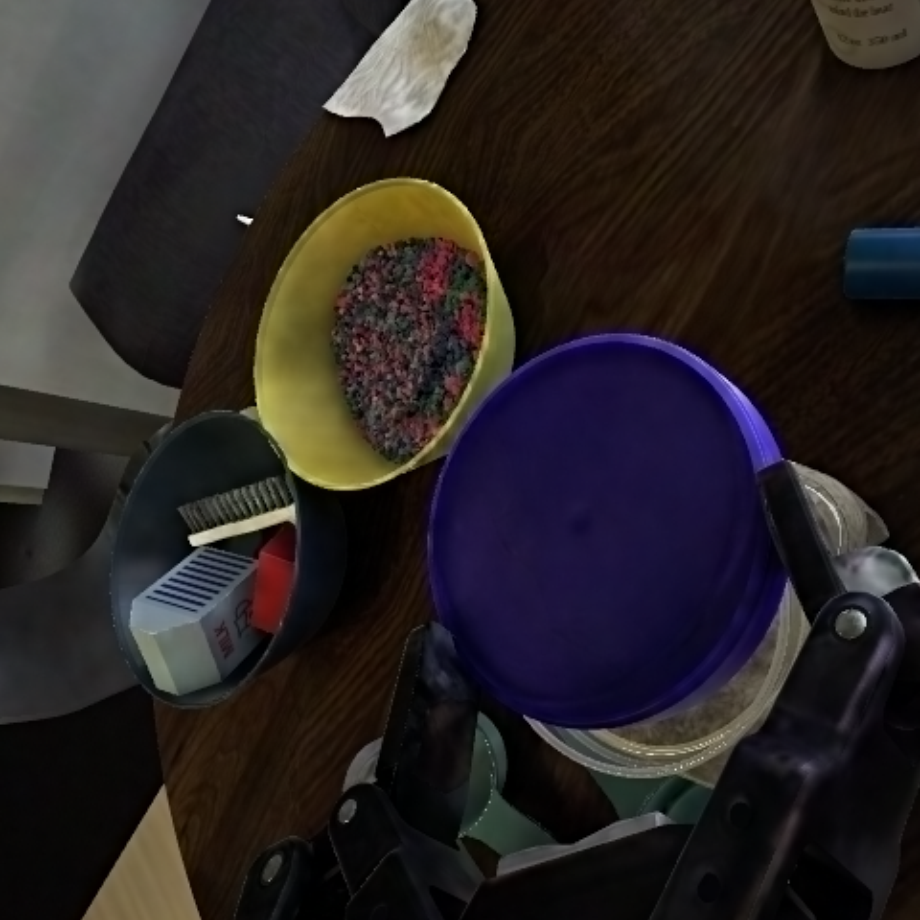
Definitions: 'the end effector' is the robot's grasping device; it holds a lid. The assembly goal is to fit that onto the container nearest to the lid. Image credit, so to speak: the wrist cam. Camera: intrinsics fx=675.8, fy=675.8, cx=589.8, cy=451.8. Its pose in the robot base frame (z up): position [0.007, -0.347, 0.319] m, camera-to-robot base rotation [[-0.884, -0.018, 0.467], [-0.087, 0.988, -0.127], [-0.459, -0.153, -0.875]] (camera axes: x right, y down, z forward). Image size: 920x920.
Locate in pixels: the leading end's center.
[608, 526]

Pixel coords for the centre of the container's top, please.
[619, 598]

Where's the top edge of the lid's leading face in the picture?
[618, 353]

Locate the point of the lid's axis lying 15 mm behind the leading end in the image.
[578, 517]

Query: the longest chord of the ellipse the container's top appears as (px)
345 px

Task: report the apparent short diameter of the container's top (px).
303 px

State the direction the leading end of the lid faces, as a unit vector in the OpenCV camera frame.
[0.49, 0.24, 0.84]

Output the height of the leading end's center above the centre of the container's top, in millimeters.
10.0 mm

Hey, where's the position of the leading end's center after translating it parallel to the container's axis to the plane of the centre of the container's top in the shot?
[624, 528]

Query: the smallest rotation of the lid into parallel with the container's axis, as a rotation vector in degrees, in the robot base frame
[-5, -3, 0]

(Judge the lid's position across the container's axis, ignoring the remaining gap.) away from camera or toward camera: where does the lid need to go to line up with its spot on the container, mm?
away from camera, 1.1 mm

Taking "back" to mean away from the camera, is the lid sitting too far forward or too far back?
too far forward

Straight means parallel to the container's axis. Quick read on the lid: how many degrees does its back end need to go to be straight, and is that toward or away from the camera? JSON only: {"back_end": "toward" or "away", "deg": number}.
{"back_end": "toward", "deg": 2}

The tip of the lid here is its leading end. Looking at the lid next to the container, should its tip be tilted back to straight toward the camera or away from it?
Its tip should be tilted back away from the camera.

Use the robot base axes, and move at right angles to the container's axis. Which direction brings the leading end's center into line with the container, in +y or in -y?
+y

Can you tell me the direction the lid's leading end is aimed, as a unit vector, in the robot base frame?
[-0.05, 0.09, -0.99]

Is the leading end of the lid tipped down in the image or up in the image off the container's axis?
down

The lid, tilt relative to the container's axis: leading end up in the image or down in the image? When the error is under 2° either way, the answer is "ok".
down

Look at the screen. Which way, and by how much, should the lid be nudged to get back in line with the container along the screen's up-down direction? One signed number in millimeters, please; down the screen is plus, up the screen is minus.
+18.2 mm

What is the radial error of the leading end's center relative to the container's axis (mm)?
18.3 mm
